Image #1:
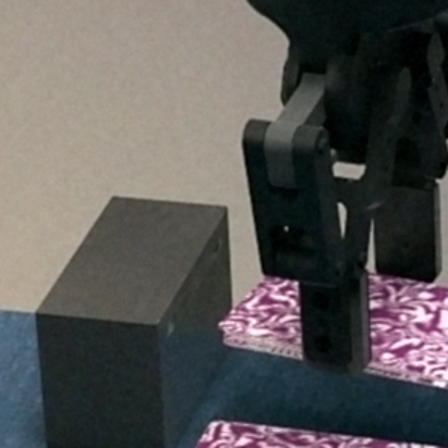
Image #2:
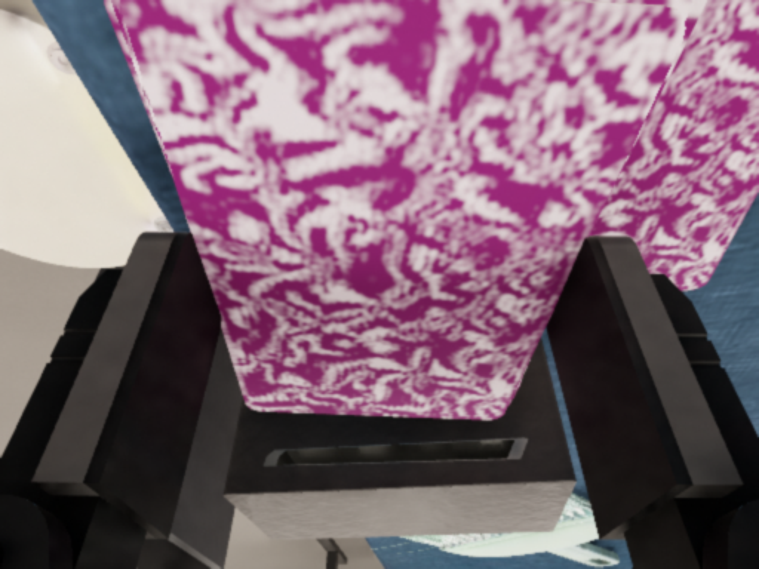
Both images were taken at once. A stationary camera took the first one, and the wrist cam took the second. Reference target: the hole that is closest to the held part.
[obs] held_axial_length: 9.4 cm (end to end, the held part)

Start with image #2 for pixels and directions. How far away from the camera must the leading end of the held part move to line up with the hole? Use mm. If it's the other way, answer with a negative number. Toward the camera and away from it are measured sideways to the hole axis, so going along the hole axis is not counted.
-2.6
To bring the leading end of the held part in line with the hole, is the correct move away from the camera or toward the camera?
Toward
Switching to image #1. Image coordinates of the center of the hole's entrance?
(194, 285)
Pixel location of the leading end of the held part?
(248, 296)
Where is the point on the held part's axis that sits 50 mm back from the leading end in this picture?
(384, 323)
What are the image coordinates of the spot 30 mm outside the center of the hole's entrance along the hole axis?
(279, 293)
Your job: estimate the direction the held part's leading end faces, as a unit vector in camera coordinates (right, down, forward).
[-0.88, -0.20, 0.44]
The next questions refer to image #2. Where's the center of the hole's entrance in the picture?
(393, 454)
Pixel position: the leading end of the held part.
(382, 411)
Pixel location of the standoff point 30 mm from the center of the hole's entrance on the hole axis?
(377, 397)
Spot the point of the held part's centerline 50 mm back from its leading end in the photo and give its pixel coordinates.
(387, 256)
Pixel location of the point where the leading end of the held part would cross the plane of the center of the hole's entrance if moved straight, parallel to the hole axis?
(391, 444)
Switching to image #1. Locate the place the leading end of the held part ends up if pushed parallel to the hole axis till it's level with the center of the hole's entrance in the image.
(195, 291)
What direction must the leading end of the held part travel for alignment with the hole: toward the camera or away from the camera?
Toward
